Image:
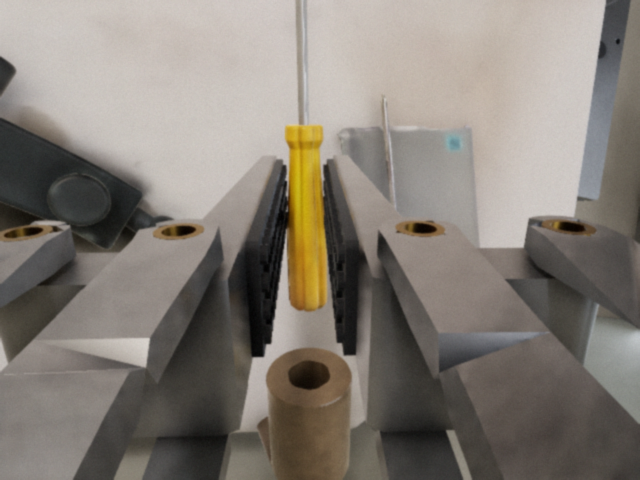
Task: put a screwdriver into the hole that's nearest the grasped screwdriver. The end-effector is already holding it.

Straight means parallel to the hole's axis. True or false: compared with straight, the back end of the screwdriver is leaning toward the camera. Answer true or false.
false
